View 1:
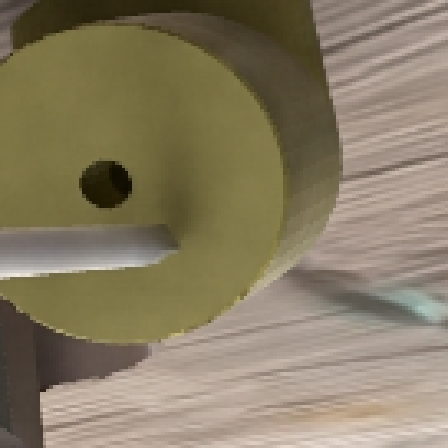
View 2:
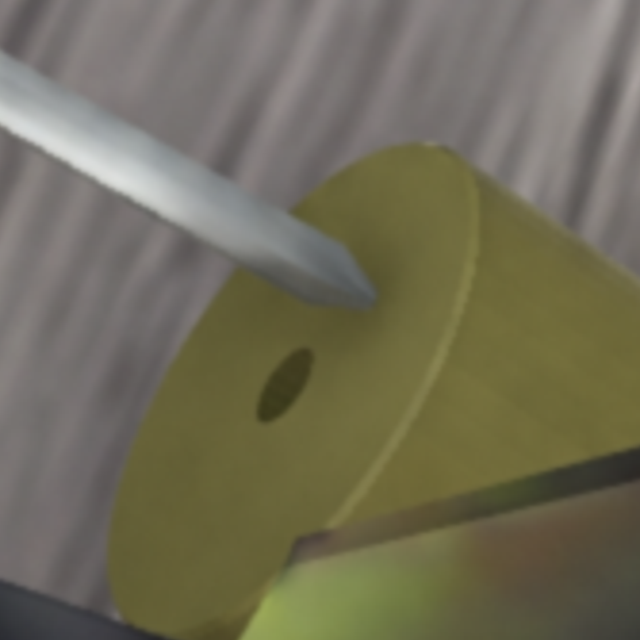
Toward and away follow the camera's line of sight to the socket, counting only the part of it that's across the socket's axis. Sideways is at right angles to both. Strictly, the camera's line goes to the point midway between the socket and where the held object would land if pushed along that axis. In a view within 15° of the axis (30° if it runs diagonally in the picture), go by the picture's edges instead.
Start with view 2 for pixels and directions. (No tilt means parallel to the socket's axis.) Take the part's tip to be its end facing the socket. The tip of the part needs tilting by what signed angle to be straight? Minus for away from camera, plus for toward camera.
-6°
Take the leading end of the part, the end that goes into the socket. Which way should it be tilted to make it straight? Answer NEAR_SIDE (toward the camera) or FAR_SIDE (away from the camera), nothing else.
FAR_SIDE
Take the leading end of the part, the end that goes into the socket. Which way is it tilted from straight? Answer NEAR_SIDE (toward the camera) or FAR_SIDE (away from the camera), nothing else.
NEAR_SIDE
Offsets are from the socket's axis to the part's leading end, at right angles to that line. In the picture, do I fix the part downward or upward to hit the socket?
Fix it downward in the picture.
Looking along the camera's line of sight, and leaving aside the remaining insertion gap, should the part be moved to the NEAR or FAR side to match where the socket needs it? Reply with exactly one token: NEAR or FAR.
FAR
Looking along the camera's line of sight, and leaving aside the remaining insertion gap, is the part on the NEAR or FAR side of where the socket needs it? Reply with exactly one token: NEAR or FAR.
NEAR
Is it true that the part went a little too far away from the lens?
No
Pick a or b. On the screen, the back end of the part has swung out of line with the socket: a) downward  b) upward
a
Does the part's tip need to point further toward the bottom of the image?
Yes
